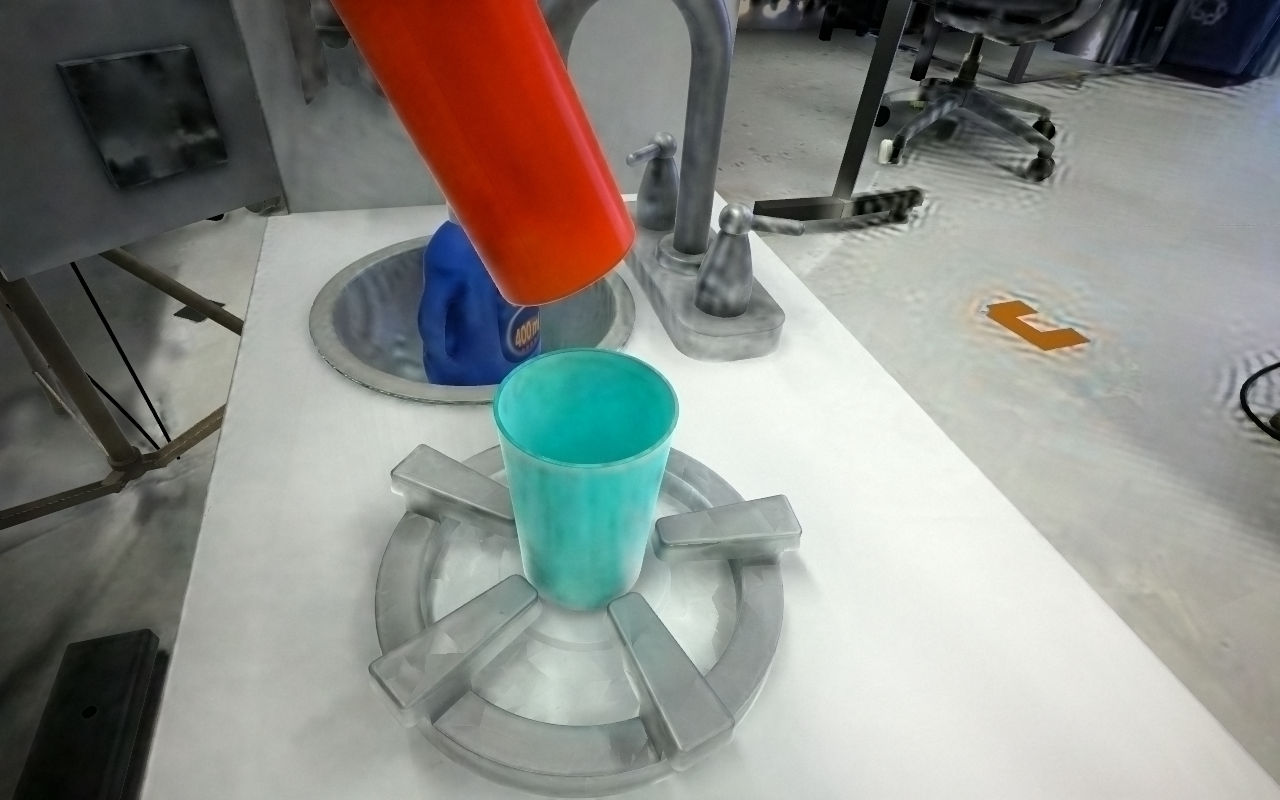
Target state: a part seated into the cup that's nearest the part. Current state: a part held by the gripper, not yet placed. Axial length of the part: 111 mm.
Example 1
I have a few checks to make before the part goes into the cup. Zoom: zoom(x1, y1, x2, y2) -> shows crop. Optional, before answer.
zoom(360, 0, 1000, 640)
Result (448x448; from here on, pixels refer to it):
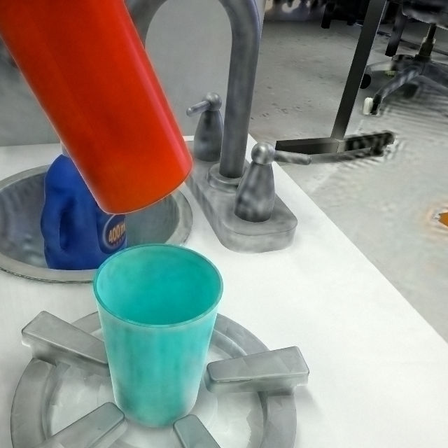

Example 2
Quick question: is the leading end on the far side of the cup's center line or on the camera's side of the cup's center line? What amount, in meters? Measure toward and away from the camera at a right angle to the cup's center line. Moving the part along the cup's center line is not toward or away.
far side, 0.0097 m

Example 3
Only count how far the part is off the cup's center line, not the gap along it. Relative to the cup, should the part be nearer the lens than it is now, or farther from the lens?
Nearer

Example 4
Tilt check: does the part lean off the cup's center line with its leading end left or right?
right

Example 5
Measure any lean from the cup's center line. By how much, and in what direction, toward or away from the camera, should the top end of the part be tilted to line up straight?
3° toward the camera

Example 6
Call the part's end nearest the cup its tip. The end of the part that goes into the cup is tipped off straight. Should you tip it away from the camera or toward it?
away
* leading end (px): (146, 184)
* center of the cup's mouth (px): (159, 280)
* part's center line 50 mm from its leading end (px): (67, 36)
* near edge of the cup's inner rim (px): (159, 325)
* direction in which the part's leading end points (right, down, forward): [0.39, 0.72, 0.57]

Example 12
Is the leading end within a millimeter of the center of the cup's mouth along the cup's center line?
no
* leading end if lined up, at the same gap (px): (161, 199)
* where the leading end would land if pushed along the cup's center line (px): (146, 264)
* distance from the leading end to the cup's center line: 0.0110 m
